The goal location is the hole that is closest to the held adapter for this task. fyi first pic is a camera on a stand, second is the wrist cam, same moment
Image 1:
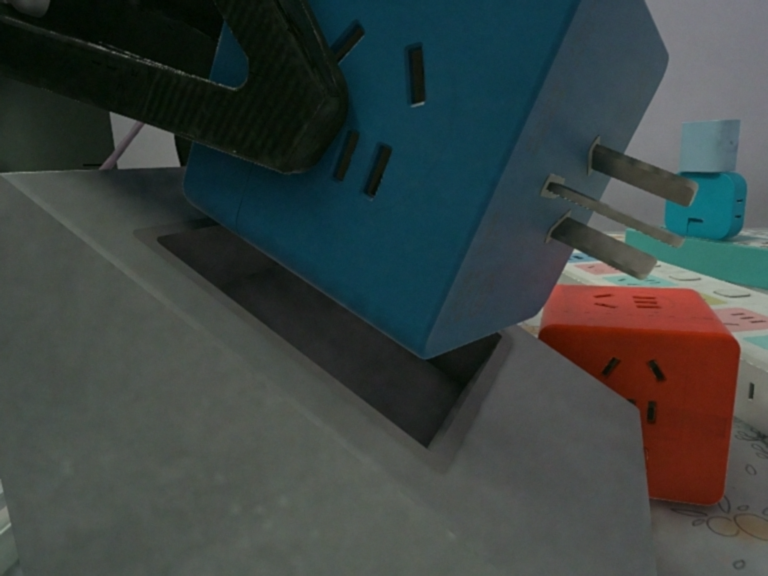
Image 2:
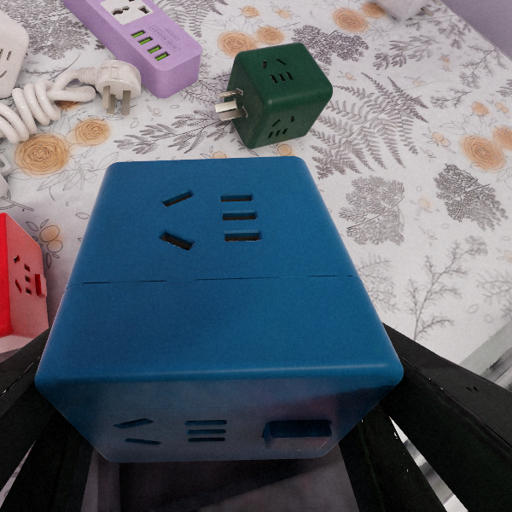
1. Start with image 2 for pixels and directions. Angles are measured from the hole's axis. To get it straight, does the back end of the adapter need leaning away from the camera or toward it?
Away from the camera
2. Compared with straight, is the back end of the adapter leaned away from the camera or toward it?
Toward the camera
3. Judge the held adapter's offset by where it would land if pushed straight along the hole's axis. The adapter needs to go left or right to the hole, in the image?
Left
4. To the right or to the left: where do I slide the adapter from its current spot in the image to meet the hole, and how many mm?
To the left, 3.5 mm
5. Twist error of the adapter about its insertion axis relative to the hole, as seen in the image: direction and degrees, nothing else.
clockwise 13°
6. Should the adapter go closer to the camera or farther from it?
Closer
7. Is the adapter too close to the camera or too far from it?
Too far
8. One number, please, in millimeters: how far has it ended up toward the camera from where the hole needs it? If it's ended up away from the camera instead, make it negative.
-1.2 mm
